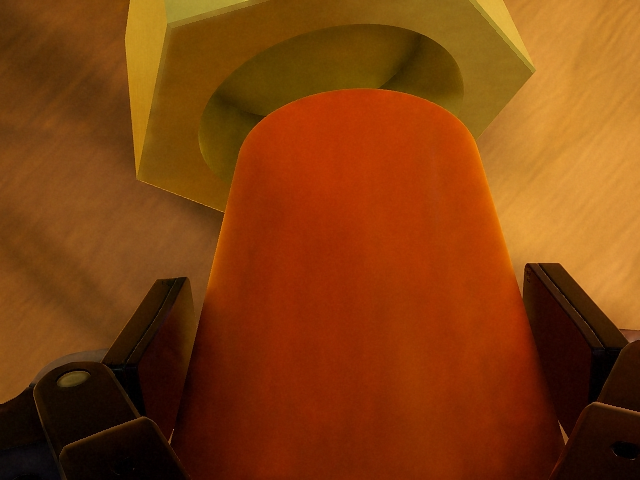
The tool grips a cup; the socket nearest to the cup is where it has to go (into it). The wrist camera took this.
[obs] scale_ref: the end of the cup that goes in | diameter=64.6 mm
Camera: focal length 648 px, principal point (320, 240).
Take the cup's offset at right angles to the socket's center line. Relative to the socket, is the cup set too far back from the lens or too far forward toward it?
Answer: Too far forward toward the lens, 4 mm.
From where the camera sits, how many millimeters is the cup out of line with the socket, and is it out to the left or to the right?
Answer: 4 mm, to the right
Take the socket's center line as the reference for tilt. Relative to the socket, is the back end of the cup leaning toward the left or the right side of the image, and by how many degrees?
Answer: Toward the left side, 11.9 degrees
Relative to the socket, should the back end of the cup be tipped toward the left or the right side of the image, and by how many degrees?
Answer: Toward the right side, 11.9 degrees
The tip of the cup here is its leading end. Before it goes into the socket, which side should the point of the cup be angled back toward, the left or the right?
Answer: It should be angled back toward the left.
